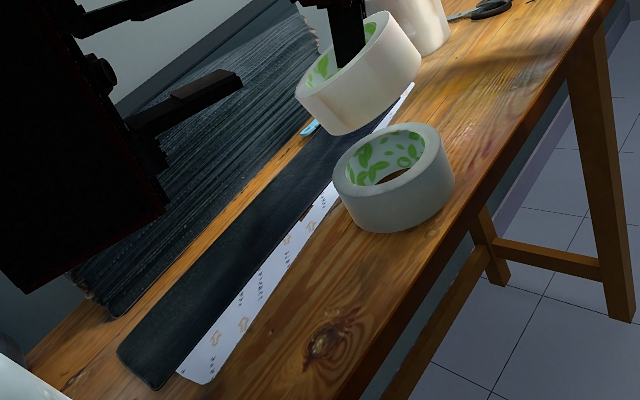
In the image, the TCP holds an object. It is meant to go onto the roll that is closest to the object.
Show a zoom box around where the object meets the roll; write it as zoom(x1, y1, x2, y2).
zoom(230, 10, 500, 280)
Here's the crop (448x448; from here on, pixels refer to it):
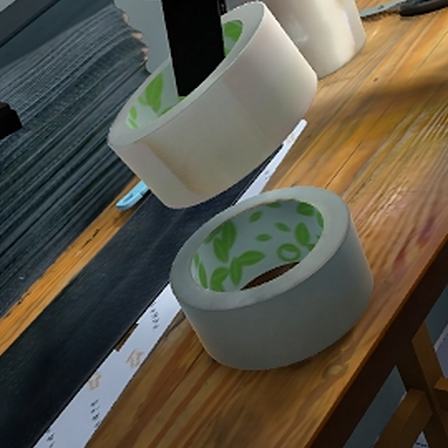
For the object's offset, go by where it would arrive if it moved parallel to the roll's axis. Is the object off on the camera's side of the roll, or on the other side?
the other side
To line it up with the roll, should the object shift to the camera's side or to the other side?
the camera's side
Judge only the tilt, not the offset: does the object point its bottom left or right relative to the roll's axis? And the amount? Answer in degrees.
right, 14°
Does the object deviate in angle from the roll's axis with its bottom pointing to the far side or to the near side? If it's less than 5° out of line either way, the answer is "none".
none
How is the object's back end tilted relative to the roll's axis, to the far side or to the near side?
far side
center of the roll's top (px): [255, 244]
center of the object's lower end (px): [234, 137]
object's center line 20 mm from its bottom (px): [212, 110]
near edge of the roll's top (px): [277, 295]
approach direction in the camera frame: [0.45, 0.71, 0.54]
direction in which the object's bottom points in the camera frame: [0.65, 0.63, 0.43]
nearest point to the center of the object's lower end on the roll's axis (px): [219, 171]
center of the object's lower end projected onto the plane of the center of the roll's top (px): [267, 208]
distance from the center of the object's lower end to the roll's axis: 33 mm
